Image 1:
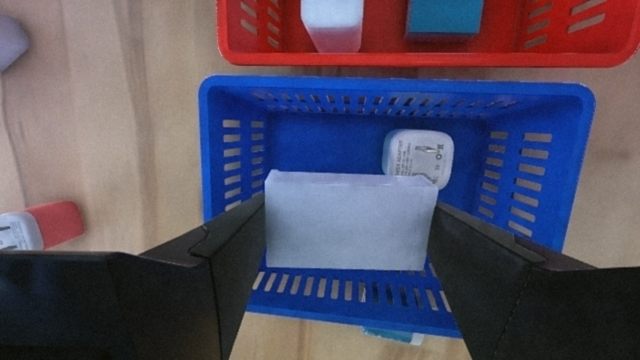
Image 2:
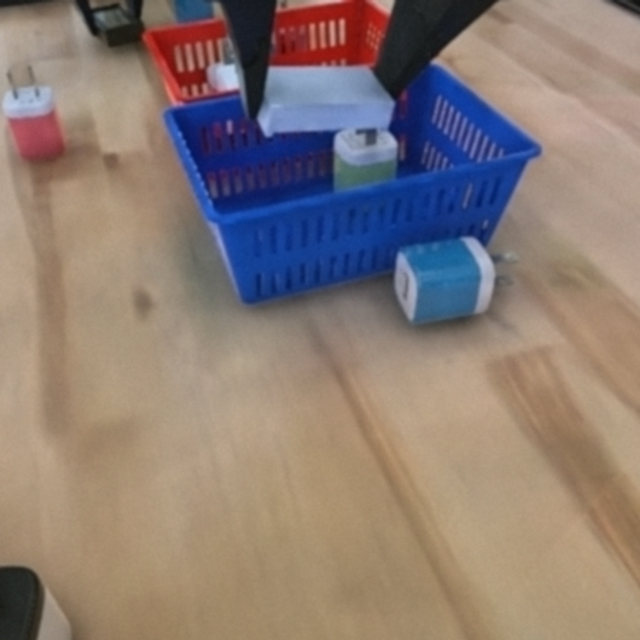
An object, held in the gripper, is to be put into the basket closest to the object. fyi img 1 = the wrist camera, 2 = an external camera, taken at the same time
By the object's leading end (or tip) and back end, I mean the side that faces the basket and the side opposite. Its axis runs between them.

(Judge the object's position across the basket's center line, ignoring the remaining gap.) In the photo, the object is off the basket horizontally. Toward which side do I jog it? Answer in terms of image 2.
The right side

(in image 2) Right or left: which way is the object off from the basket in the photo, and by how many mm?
Left, 11.4 mm

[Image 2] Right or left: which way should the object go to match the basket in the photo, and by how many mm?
Right, 11.4 mm

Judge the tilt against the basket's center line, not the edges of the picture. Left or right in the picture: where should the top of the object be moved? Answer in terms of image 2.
Left

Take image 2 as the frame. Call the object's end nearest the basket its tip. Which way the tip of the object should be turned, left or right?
It should be turned to the right.

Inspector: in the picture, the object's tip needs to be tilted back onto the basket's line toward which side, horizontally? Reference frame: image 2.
Right

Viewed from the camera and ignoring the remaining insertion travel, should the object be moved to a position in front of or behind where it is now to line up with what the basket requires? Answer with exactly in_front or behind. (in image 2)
behind

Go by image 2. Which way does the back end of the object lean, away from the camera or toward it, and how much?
Toward the camera, 4 degrees.
